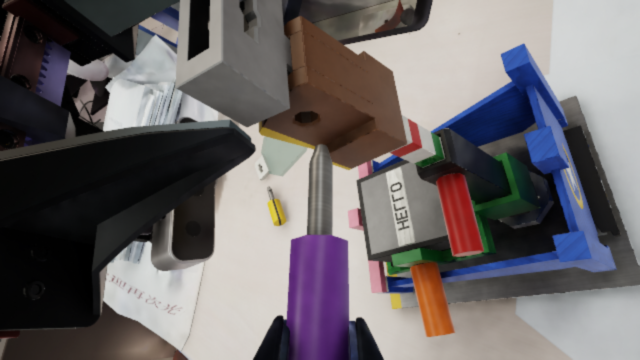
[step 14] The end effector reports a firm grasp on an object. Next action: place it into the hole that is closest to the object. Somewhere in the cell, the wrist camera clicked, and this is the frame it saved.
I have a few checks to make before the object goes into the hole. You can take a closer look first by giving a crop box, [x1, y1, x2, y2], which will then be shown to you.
[240, 70, 400, 230]
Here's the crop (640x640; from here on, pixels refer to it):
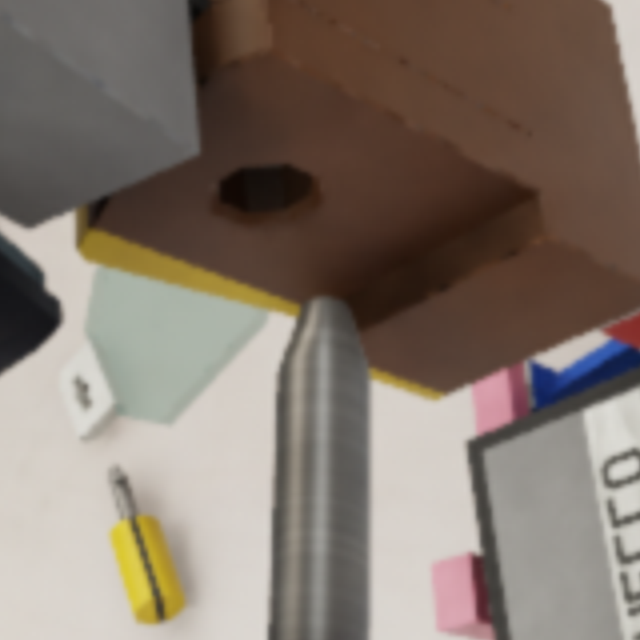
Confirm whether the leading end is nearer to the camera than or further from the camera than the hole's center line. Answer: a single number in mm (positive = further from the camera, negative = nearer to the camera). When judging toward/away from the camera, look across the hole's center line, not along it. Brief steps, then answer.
Leading end at (325, 307), hole at (265, 195)
Gap along the axis ≈ 11.1 mm
Pushed straight in, it lands at (311, 180)
Its miss has a component of 9.9 px nearer to the camera
Scale that way ≈ 6.62 px/mm
Offset = 9.9 / 6.62 = 1.5 mm
Answer: -1.5
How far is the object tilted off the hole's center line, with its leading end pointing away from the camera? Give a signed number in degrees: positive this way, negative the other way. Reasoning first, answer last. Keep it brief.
If it were straight, the object would be seen about 63° from end-on
It's seen about 59° from end-on
Its back end leans 63 - 59 = 4° nearer to the camera, so its leading end points further from the camera
Answer: 4
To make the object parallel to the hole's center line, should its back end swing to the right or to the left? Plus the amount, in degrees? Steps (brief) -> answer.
Leading end at (325, 307)
20 mm back along its center line: (320, 552)
If it were straight, that would be at (353, 558)
The difference has a component of 31.6 px to the left
At about 14.16 px/mm, that's 31.6 / 14.16 = 2.2 mm
Its back end leans asin(2.2 / 20) = 6° that way, so its leading end points to the right
Answer: right, 6 deg
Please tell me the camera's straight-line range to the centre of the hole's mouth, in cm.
12.2 cm
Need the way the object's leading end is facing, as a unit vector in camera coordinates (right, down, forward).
[0.02, -0.90, 0.44]
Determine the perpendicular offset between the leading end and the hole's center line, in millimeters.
4.0 mm
